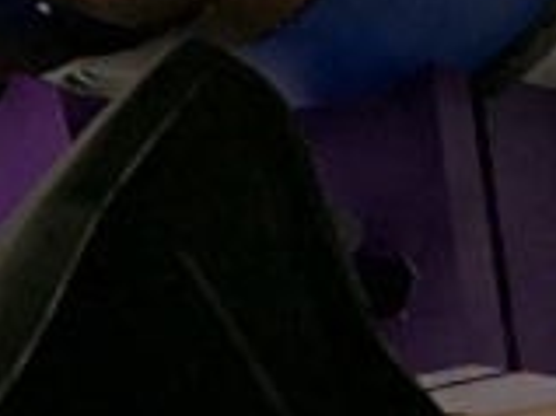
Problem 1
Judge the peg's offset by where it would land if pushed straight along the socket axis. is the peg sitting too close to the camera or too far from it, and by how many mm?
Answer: too far from the camera, 2 mm
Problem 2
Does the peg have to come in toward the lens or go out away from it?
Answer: in
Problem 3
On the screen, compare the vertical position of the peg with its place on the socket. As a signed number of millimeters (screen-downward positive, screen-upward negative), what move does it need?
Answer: +4 mm
